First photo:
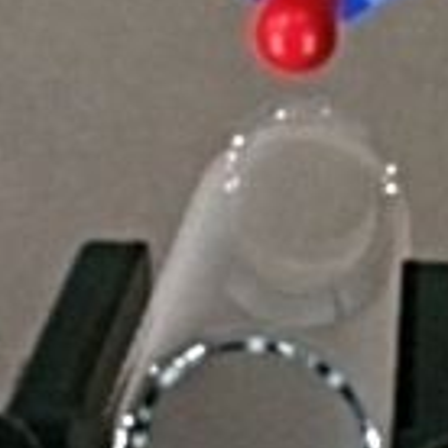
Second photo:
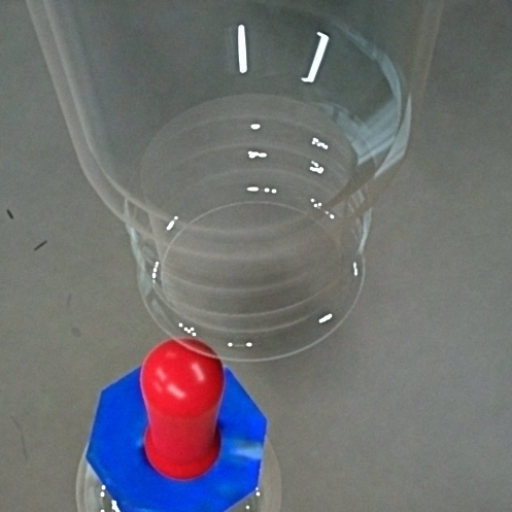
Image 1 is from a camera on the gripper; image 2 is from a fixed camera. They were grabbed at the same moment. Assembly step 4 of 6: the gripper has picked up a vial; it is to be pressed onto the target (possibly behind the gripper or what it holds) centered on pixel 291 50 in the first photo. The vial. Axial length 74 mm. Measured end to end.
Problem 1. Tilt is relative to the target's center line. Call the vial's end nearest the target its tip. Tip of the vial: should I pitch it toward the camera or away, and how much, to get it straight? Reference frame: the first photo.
Toward, 13°
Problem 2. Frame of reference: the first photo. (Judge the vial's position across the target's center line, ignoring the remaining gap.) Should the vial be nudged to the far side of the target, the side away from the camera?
No
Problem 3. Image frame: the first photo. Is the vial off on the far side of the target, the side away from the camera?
Yes
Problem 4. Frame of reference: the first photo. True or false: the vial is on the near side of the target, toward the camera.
False
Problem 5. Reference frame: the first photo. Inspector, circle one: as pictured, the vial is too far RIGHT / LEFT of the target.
Right
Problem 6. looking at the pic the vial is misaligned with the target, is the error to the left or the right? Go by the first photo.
to the right
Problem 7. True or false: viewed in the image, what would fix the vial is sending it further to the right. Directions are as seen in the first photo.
False
